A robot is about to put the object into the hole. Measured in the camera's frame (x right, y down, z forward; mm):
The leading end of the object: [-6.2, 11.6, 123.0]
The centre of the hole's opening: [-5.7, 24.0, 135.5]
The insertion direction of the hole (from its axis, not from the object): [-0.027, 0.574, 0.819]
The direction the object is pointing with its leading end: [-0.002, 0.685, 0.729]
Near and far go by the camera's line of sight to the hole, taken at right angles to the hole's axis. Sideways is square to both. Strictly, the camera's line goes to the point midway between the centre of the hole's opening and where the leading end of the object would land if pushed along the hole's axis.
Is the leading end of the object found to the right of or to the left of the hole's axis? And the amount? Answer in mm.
left, 0.9 mm

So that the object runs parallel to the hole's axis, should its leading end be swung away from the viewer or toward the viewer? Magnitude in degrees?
away, 8°

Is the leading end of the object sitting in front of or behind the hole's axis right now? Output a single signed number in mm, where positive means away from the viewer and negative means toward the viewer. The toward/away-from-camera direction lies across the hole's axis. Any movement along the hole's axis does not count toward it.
3.0

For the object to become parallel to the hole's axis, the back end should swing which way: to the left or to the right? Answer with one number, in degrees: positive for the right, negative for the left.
1
